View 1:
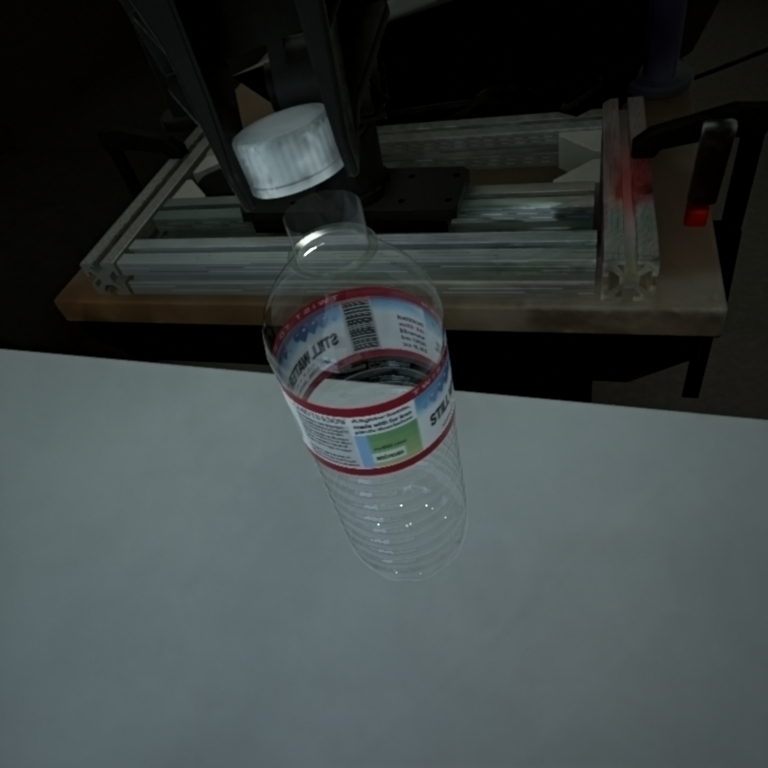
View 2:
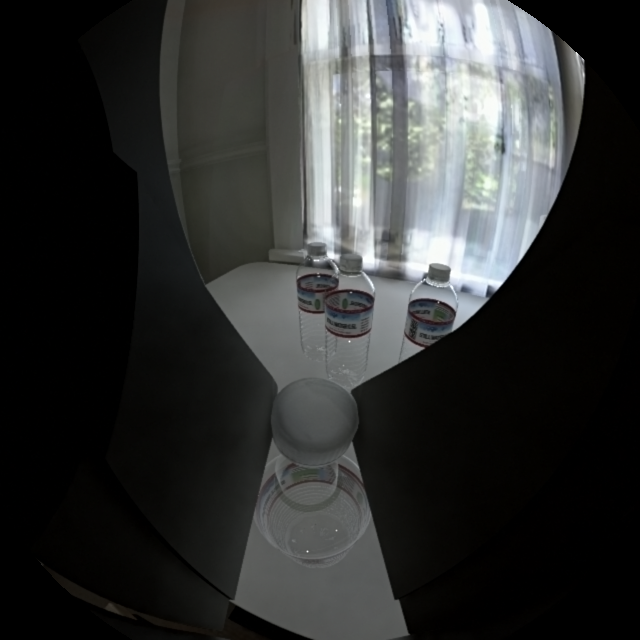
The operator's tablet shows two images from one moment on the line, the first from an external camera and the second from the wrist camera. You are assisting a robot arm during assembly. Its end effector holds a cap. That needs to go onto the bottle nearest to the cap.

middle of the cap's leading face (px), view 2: (312, 430)

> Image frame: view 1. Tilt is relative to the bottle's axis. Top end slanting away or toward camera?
away
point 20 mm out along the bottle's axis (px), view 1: (316, 191)
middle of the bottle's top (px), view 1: (332, 247)
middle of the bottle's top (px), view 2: (308, 479)

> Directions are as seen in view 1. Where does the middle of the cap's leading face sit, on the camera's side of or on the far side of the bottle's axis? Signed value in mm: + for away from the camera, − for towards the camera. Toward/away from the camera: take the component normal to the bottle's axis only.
-6.6
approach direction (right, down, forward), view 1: [0.17, 0.68, 0.71]
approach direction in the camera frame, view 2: [0.02, 0.85, 0.52]

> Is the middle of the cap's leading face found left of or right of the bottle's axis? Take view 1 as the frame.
left

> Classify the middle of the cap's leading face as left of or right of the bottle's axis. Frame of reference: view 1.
left
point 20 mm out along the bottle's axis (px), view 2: (305, 459)
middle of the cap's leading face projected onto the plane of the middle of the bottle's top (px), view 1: (324, 261)
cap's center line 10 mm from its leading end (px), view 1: (285, 138)
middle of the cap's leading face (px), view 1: (299, 173)
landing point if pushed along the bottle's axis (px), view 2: (314, 466)

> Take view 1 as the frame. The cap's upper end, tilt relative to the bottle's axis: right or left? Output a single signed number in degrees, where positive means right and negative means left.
-5.6

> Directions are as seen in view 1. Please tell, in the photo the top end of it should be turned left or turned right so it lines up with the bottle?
right
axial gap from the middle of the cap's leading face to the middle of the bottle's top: 29.9 mm

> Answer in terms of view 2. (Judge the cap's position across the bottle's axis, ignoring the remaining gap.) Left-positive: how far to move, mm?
3.5 mm

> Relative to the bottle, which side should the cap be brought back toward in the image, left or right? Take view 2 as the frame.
Left
